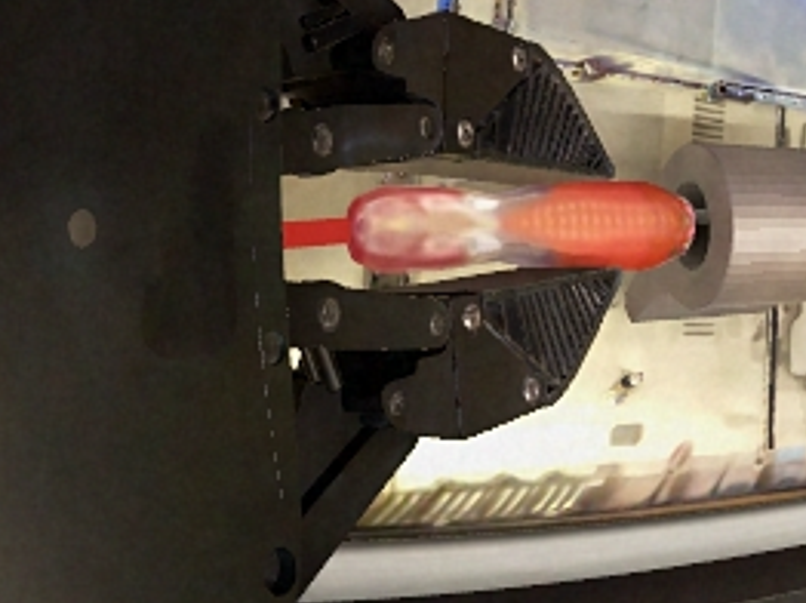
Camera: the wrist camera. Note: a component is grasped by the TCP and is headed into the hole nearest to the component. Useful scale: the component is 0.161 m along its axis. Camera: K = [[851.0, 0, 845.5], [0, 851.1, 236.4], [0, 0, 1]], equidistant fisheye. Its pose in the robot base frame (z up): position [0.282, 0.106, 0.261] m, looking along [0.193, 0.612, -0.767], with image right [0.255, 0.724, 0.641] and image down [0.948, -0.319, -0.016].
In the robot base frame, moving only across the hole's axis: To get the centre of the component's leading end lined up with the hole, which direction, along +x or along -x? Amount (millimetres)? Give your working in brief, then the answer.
Move down in the image ≈ 0.7 mm, along [0.95, -0.30, -0.02]
Move farther from the camera ≈ 8.0 mm, along [-0.02, 0.01, -1.00]
x: 0.7 × 0.95 + 8.0 × -0.02 = 0.5 mm
Answer: +x, 0.5 mm
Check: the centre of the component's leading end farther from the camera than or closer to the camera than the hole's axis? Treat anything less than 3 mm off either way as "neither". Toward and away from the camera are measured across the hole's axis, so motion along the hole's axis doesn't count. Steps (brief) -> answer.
Leading end at x=685, y=223, hole at x=689, y=226
Gap along the axis ≈ 5.5 mm
Pushed straight in, it lands at x=703, y=223
Its miss has a component of 14.3 px closer to the camera
Scale that way ≈ 1.79 px/mm
Offset = 14.3 / 1.79 = 8.0 mm
Answer: closer
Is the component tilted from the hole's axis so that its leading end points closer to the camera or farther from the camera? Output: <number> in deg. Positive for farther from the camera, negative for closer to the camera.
0
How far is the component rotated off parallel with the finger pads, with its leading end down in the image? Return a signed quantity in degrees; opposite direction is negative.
+1
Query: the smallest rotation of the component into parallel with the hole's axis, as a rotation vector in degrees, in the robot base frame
[0, 0, -1]
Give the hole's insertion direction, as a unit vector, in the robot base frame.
[0.30, 0.95, 0.00]
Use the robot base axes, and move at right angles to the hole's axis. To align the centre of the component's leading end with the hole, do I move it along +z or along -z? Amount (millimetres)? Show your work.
Move down in the image ≈ 0.7 mm, along [0.95, -0.30, -0.02]
Move farther from the camera ≈ 8.0 mm, along [-0.02, 0.01, -1.00]
z: 0.7 × -0.02 + 8.0 × -1.0 = -8.0 mm
Answer: -z, 8.0 mm
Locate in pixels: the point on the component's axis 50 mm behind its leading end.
x=507, y=227
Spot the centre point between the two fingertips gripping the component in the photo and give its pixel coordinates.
x=567, y=224
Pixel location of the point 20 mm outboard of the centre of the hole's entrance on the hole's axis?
x=624, y=226
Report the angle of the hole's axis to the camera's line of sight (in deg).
61°
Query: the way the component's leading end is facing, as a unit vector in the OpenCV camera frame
[0.77, -0.03, 0.64]
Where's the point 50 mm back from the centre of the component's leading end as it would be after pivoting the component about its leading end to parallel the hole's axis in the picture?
x=507, y=225
